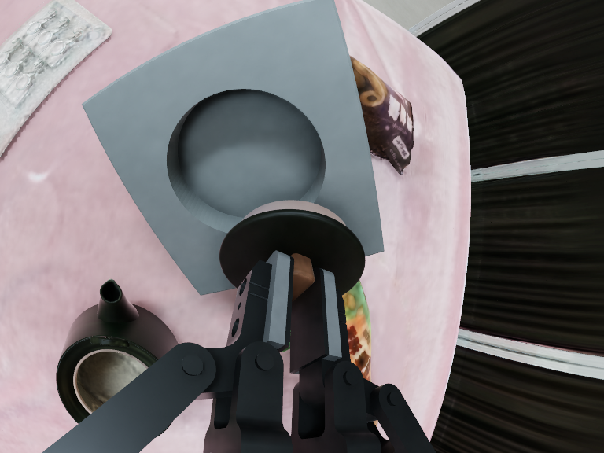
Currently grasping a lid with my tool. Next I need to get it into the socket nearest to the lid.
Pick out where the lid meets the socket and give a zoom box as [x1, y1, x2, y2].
[100, 0, 470, 370]
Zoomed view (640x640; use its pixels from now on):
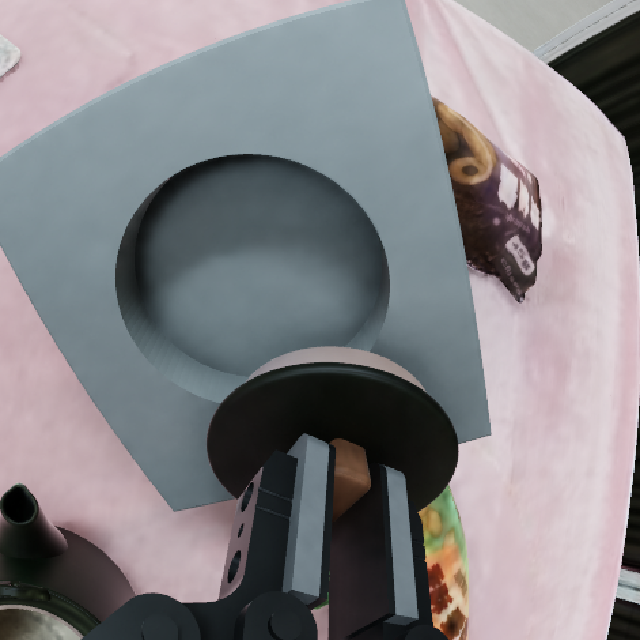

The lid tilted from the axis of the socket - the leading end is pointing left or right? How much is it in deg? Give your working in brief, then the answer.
Leading end at (333, 425)
10 mm back along its center line: (332, 455)
If it were straight, that would be at (335, 451)
The difference has a component of 2.8 px left
At about 4.13 px/mm, that's 2.8 / 4.13 = 0.7 mm
Its rear end leans asin(0.7 / 10) = 4° that way, so its leading end points right
=> 4° right

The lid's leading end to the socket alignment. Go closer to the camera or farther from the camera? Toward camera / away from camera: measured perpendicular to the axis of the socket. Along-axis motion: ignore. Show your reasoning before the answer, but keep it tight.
Leading end at (333, 425), socket at (248, 295)
Gap along the axis ≈ 7.0 mm
Pushed straight in, it lands at (332, 408)
Its miss has a component of 107.8 px farther from the camera
Scale that way ≈ 3.44 px/mm
Offset = 107.8 / 3.44 = 31.3 mm
=> closer

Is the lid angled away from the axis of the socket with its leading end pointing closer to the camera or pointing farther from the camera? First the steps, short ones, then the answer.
Leading end at (333, 425)
10 mm back along its center line: (332, 455)
If it were straight, that would be at (335, 451)
The difference has a component of 3.6 px farther from the camera
At about 3.03 px/mm, that's 3.6 / 3.03 = 1.2 mm
Its rear end leans asin(1.2 / 10) = 7° that way, so its leading end points closer to the camera
=> closer

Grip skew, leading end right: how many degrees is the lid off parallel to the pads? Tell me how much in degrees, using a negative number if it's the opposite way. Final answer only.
0
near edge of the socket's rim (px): (253, 154)
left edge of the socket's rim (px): (116, 291)
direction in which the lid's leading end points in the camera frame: [0.02, -0.68, 0.74]
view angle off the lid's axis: 47°
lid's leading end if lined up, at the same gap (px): (244, 309)
